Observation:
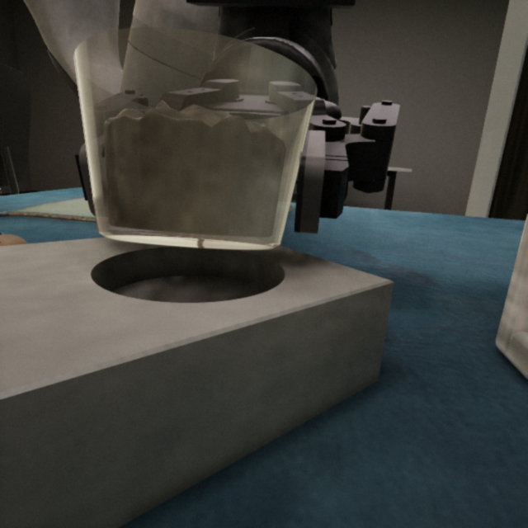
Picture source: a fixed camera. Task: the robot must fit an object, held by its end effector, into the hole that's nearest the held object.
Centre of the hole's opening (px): [192, 268]
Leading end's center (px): [192, 242]
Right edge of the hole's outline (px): [282, 268]
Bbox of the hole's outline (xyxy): [91, 246, 285, 302]
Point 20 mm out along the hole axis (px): [192, 194]
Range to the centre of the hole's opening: 10.7 cm
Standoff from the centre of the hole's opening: 7 mm
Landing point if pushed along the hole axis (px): [192, 267]
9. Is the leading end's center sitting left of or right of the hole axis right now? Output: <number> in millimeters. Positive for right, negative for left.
0
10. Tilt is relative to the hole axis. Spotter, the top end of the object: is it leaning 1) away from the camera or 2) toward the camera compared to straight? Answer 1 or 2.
1
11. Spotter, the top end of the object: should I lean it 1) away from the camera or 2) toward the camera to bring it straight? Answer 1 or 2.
2
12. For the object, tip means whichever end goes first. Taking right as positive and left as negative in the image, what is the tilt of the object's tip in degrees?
-3°
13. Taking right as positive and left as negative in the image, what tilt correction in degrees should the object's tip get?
3°
